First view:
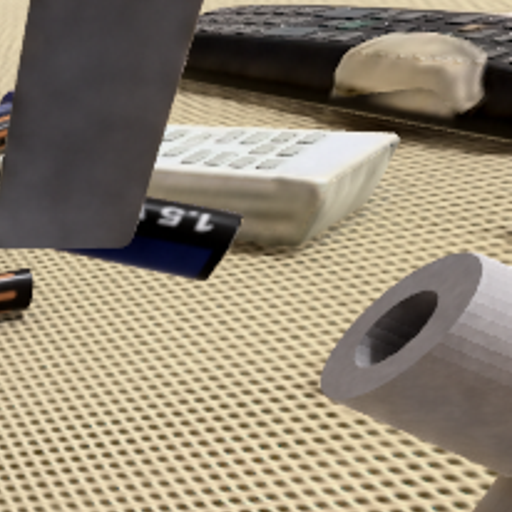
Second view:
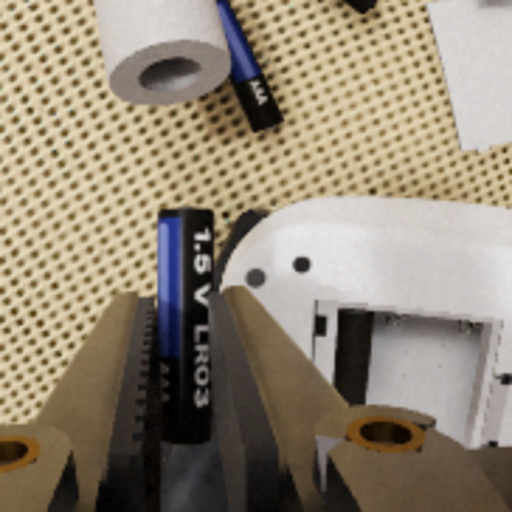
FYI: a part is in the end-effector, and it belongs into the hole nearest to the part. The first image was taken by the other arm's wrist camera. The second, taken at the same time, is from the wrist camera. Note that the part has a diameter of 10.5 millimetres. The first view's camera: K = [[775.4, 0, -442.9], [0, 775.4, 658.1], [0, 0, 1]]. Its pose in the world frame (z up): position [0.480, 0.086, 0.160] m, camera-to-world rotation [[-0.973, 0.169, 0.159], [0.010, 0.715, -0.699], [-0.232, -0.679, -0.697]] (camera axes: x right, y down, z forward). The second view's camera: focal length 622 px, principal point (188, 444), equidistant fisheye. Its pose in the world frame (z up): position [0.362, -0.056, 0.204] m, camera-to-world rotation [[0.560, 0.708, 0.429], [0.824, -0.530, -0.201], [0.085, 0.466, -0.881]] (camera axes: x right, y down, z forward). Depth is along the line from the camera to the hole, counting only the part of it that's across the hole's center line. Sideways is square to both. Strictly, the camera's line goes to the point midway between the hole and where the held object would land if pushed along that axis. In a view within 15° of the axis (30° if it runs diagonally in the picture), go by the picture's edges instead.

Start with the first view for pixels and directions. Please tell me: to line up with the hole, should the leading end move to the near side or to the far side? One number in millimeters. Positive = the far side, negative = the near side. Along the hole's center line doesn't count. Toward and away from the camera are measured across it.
-2.1
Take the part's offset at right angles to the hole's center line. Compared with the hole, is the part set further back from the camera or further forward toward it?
Further back
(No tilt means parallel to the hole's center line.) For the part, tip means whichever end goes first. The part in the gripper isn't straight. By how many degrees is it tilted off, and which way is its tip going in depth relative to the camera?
14°, tip toward the camera
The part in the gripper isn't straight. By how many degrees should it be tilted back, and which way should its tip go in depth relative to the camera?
14°, tip away from the camera
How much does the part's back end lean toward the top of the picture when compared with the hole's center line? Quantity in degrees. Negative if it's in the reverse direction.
-11
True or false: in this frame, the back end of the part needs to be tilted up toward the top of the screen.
True
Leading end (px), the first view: (226, 249)
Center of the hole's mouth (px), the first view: (394, 329)
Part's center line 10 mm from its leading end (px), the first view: (161, 236)
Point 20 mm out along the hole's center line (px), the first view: (279, 280)
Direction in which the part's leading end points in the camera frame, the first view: [0.83, 0.42, -0.37]
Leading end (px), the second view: (185, 208)
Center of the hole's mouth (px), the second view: (170, 75)
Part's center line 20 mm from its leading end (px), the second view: (185, 316)
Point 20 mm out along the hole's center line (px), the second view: (188, 161)
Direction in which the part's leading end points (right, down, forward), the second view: [0.00, -0.97, -0.26]
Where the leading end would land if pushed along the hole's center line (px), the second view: (158, 76)
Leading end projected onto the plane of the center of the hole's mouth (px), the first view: (394, 320)
